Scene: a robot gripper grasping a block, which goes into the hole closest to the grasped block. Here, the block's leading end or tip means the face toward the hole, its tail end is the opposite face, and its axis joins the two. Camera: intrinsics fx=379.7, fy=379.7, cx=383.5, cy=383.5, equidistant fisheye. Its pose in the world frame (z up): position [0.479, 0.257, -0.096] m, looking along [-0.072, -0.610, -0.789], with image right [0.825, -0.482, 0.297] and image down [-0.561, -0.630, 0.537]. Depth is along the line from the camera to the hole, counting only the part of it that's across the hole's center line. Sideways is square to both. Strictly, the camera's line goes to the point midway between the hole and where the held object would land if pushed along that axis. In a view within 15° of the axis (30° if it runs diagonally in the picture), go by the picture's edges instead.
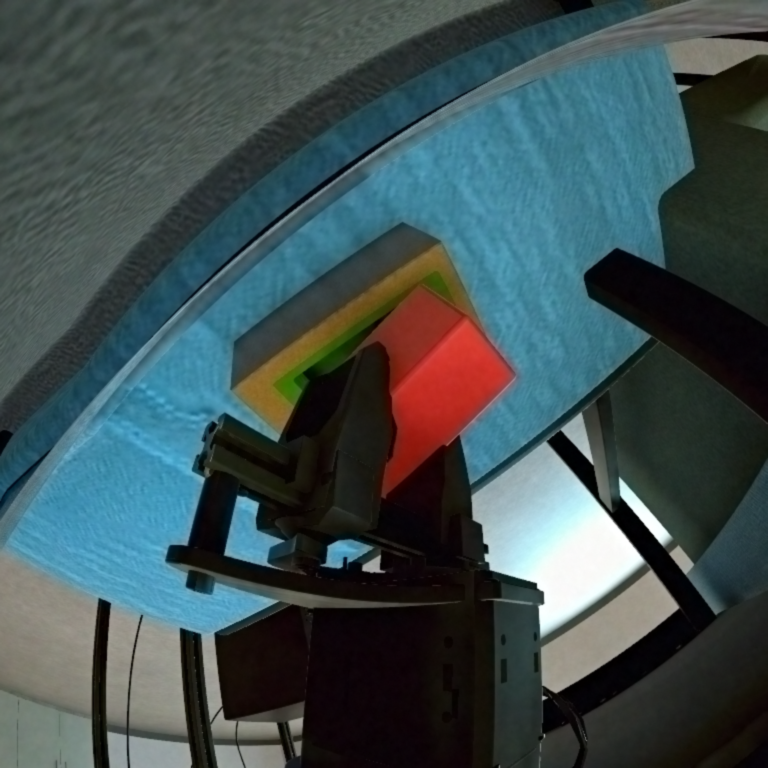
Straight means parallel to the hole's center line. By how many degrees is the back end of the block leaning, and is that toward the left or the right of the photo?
2°, toward the right.
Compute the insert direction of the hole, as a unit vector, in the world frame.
[0.00, 0.00, -1.00]
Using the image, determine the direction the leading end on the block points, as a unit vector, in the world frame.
[-0.04, -0.03, -1.00]
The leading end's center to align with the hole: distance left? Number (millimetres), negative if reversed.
0
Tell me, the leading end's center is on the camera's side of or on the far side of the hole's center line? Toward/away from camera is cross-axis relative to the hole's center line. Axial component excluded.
Camera's side
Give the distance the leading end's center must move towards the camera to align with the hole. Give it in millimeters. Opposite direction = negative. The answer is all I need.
-7
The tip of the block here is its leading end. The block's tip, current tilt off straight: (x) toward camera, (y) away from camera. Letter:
y
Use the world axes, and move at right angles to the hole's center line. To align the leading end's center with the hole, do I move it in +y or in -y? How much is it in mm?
-y, 7 mm
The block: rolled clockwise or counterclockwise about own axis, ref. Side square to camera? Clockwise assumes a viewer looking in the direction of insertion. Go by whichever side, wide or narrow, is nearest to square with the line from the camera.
Counterclockwise
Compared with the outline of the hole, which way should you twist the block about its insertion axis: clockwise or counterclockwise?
Twist it clockwise.
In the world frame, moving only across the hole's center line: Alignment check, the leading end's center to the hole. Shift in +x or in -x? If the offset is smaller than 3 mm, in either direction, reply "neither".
neither
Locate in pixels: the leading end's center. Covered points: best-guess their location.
[384, 374]
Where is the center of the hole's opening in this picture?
[377, 360]
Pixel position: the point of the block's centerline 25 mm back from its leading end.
[412, 416]
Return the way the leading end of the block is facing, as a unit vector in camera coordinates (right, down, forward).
[-0.32, -0.50, 0.81]
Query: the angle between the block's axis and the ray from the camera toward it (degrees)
35°
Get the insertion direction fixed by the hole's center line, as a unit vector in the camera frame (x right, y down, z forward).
[-0.30, -0.54, 0.79]
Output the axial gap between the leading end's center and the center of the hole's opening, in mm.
19 mm
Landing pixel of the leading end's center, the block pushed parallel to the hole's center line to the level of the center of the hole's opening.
[369, 347]
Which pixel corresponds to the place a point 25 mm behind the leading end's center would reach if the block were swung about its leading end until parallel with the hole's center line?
[410, 419]
